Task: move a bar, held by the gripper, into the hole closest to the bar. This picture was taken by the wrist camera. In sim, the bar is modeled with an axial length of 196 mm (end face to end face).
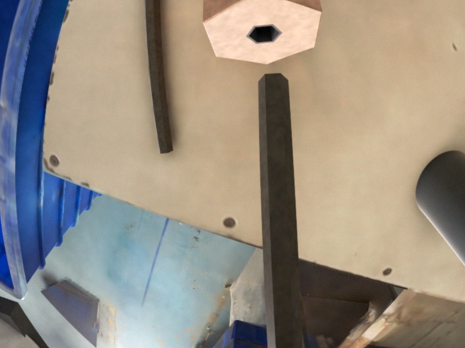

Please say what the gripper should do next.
Tilt the bar's tail end 3.3° to the right and 6.9° away from the viewer, pivoting on its leading end. Move the bar 1 mm to the left and 5 mm away from the viewer. Then slide it straight in.
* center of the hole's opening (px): [264, 34]
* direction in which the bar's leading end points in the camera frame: [-0.05, -0.99, 0.14]
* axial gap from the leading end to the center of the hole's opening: 24 mm
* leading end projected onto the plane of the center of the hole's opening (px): [267, 26]
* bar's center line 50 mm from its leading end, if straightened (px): [289, 229]
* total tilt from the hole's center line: 7.6°
